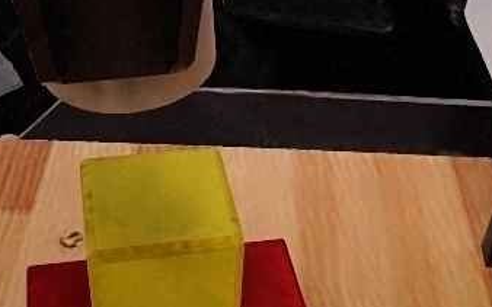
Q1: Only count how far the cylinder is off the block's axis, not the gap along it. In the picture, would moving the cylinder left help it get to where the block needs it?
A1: No
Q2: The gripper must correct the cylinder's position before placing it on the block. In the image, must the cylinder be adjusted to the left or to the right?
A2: To the right
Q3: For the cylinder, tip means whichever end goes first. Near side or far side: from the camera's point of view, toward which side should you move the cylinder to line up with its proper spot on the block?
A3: Far side
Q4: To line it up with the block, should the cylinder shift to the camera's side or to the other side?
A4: the other side
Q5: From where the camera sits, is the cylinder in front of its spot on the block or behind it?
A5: in front
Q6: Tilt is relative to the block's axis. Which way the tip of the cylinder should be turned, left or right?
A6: It should be turned to the left.
